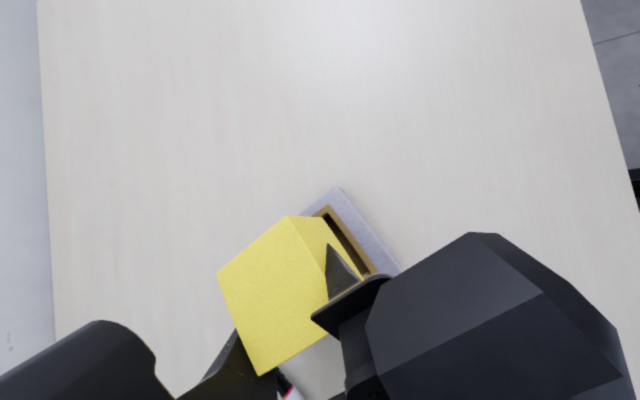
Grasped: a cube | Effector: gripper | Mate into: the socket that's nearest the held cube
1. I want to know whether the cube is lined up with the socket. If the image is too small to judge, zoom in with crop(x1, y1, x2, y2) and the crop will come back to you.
crop(210, 170, 400, 360)
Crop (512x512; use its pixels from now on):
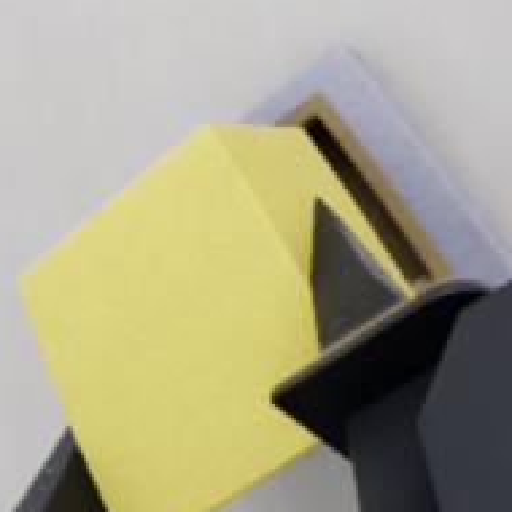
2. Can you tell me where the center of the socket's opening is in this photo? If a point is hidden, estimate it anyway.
[296, 250]
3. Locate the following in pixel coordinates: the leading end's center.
[278, 272]
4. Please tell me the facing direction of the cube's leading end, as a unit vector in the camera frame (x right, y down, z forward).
[0.33, 0.09, 0.94]
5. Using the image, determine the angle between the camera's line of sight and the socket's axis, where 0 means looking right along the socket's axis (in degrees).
20.7
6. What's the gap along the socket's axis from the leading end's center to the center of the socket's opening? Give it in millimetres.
14.8 mm
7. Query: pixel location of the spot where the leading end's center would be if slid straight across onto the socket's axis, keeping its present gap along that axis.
[282, 263]
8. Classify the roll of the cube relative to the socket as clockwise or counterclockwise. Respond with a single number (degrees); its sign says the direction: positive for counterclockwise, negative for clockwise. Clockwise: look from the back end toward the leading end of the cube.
-0.5
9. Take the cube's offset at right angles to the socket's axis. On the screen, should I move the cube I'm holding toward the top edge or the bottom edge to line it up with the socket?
top
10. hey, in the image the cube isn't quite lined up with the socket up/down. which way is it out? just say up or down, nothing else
down
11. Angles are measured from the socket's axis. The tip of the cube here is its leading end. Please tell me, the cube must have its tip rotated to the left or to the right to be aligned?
To the left.
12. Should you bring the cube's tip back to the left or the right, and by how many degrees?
The left, 3.9°
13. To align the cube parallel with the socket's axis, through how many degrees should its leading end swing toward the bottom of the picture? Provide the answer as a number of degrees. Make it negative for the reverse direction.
-3.1
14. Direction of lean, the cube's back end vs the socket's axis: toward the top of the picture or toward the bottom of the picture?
Up
